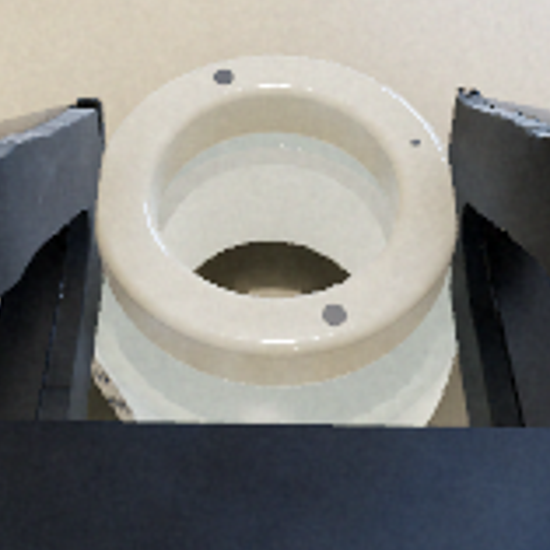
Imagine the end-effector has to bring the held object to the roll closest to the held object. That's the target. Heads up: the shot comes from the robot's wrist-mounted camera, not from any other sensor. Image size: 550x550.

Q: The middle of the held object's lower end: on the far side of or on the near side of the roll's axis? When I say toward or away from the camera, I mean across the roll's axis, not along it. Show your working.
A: Lower end at (273,228), roll at (273,255)
Gap along the axis ≈ 2.8 mm
Pushed straight on, it lands at (273,242)
Its miss has a component of 13.6 px to the far side
Scale that way ≈ 7.54 px/mm
Offset = 13.6 / 7.54 = 1.8 mm
=> far side

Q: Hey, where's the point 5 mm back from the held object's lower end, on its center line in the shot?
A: (273,202)

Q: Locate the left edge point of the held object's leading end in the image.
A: (101,223)

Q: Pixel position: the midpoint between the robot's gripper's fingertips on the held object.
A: (273,151)

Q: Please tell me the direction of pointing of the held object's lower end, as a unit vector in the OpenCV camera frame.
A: [0.05, 0.63, 0.78]

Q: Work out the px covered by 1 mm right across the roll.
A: 8.9

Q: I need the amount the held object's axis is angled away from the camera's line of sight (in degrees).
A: 33

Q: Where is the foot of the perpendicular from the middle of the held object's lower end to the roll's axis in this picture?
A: (273,242)
